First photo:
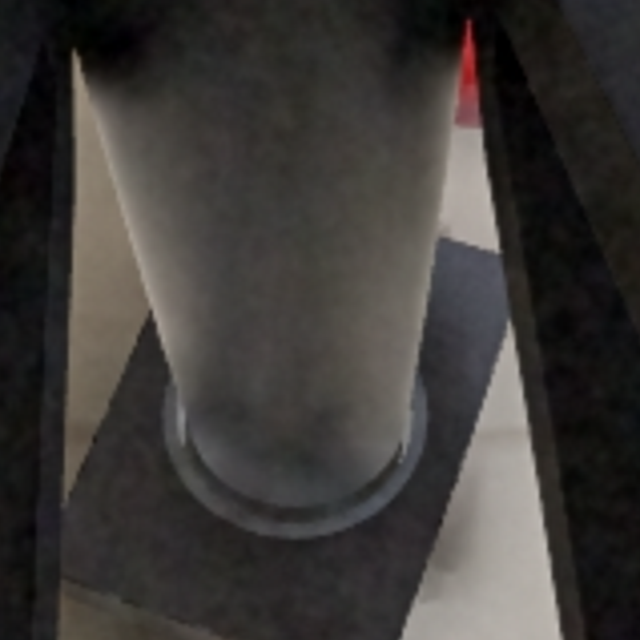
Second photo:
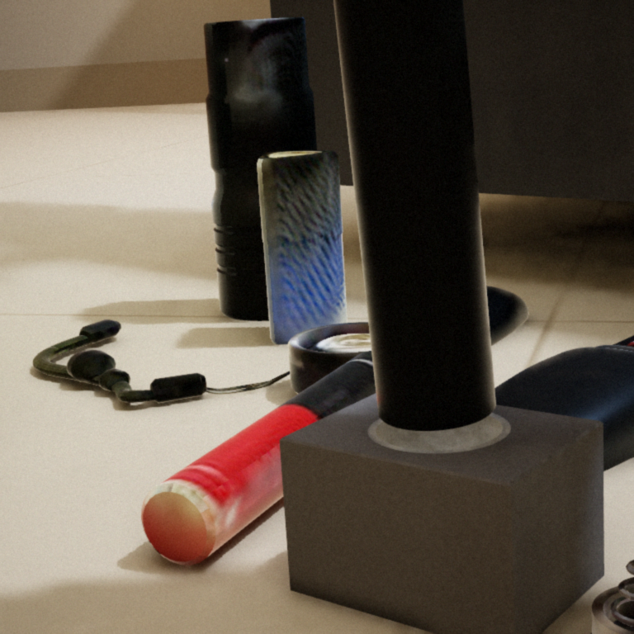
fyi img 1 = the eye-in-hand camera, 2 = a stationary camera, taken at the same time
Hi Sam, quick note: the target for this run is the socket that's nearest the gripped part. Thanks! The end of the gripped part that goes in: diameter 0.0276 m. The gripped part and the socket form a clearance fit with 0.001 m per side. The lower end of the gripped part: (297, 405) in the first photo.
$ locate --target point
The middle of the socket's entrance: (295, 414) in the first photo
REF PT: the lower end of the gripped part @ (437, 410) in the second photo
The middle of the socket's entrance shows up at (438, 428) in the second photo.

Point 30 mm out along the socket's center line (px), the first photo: (300, 360)
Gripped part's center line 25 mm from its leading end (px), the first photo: (293, 350)
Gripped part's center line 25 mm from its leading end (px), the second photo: (427, 308)
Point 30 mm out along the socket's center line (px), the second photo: (433, 304)
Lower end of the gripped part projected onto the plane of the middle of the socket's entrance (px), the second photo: (437, 428)
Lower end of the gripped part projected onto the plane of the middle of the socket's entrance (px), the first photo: (297, 412)

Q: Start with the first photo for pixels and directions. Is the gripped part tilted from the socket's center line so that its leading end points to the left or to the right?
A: Right

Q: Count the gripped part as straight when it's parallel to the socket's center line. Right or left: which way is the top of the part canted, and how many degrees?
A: Left, 2 degrees

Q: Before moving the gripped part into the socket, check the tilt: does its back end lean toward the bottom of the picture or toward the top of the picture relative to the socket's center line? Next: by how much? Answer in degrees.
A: Up, 3 degrees

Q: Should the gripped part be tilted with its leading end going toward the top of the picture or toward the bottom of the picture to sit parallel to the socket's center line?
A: Up
